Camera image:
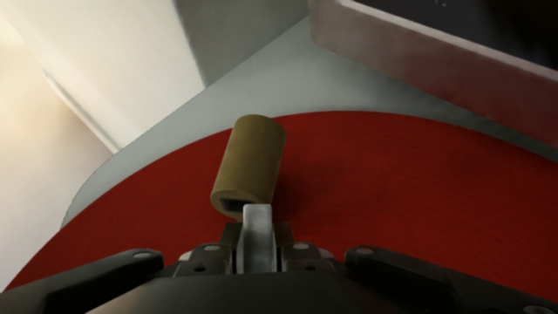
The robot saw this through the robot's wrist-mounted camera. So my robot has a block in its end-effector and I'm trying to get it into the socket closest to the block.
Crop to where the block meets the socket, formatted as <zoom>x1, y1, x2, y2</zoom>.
<zoom>190, 140, 340, 290</zoom>
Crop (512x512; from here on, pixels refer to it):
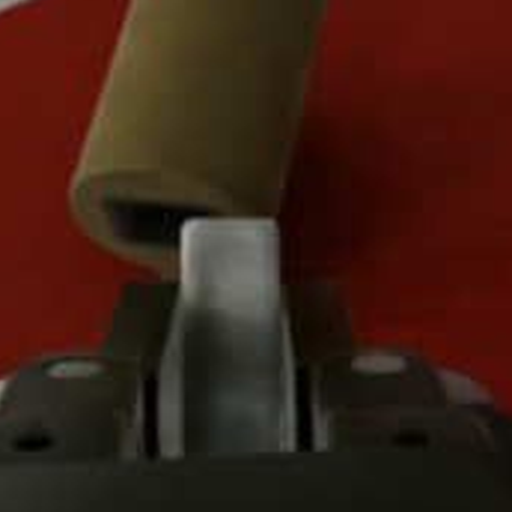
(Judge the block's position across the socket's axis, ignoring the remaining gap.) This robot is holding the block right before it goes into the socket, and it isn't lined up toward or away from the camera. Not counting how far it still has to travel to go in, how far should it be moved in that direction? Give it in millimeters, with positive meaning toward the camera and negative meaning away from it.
-10 mm
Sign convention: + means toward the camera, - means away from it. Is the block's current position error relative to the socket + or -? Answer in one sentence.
The error is +.
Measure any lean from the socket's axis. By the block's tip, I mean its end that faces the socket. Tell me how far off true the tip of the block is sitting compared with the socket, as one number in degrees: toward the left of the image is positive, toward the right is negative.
13°
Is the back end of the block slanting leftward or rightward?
It slants rightward.
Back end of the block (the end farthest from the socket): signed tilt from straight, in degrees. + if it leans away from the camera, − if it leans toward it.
5°
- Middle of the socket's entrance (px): (168, 225)
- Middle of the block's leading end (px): (230, 227)
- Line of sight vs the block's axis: 67°
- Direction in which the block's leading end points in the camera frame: [-0.03, -0.87, 0.49]
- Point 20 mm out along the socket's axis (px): (129, 364)
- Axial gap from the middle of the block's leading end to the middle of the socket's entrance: 3 mm
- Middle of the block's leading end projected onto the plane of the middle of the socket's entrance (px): (235, 205)
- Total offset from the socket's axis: 13 mm
